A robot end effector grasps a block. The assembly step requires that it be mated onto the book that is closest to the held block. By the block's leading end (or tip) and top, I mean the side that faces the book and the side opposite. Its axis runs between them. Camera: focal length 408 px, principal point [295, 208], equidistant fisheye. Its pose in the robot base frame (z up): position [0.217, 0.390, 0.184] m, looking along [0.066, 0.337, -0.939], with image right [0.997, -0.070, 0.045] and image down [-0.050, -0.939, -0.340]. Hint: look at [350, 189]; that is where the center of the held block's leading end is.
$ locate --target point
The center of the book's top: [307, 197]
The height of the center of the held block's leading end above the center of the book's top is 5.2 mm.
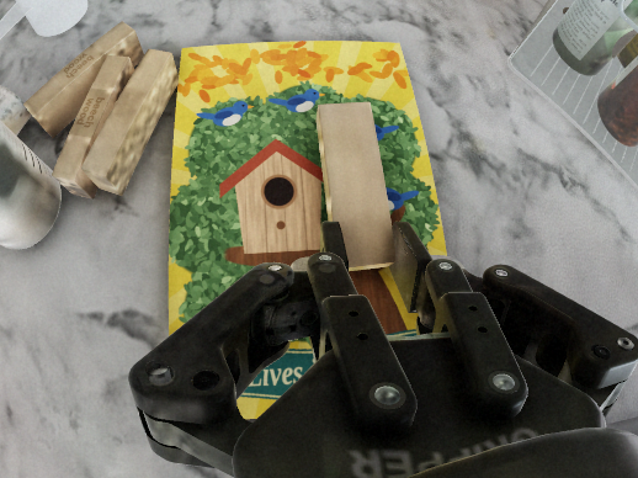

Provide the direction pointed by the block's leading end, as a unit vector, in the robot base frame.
[0.02, 0.06, -1.00]

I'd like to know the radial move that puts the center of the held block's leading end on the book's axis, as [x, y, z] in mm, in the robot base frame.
[-20.0, -1.0, 0.0]

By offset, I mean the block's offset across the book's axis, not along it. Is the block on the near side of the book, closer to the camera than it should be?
No

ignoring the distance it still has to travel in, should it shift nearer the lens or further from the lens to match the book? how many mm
nearer the lens, 8.5 mm

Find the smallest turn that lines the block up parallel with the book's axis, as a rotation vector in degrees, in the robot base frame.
[-3, 1, 0]

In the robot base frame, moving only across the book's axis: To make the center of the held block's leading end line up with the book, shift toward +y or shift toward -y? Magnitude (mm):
1.0 mm -y

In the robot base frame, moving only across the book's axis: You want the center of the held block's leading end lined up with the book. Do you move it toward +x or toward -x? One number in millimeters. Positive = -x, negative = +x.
20.0

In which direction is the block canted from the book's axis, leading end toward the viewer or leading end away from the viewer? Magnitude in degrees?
4 degrees away

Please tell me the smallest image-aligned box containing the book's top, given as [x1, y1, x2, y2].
[172, 42, 465, 420]

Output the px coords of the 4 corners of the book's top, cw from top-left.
[181, 47], [400, 42], [465, 393], [172, 420]

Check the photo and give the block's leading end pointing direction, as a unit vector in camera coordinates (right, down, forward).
[-0.02, 0.28, 0.96]

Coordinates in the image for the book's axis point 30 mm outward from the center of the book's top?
[312, 170]

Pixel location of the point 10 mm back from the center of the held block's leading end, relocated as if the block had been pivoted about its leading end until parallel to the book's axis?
[354, 180]

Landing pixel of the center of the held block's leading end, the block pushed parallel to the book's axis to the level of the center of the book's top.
[348, 193]
